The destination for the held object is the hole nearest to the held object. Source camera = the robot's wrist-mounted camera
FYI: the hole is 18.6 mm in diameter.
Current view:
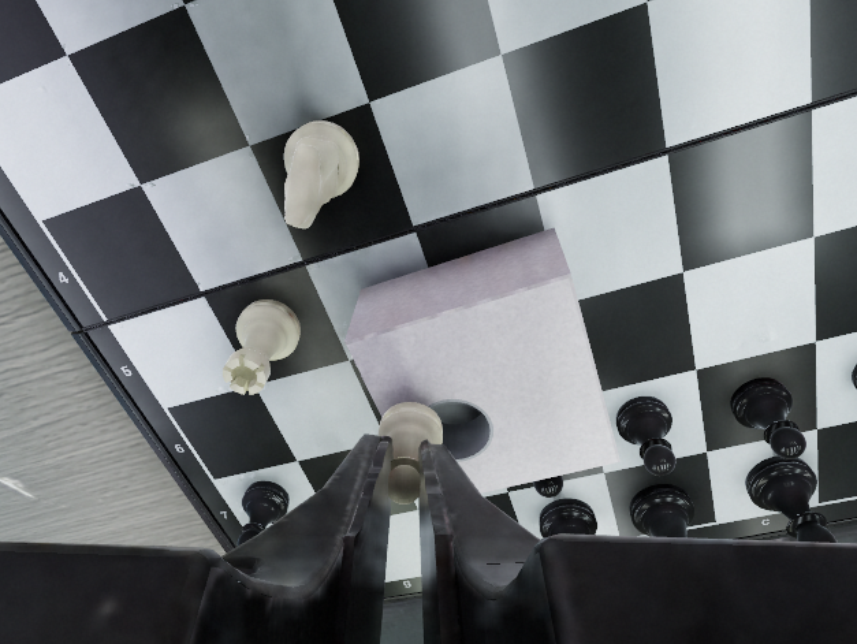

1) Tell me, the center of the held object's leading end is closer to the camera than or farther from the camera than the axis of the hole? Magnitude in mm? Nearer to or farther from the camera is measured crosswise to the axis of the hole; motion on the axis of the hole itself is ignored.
Closer, 3 mm

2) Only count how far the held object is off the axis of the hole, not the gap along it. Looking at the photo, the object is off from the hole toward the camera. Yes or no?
Yes

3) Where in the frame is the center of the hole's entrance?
(453, 431)

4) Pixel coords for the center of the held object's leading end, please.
(411, 425)

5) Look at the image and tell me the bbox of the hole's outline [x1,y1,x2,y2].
[417, 402, 489, 459]

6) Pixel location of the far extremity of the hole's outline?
(451, 459)

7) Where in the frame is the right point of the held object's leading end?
(442, 428)

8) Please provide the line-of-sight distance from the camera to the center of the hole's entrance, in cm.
16.1 cm

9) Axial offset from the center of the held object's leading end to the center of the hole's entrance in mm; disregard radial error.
3 mm

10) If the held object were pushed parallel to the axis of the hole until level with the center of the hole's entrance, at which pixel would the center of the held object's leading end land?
(412, 418)

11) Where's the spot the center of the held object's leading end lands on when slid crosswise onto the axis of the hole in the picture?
(453, 438)
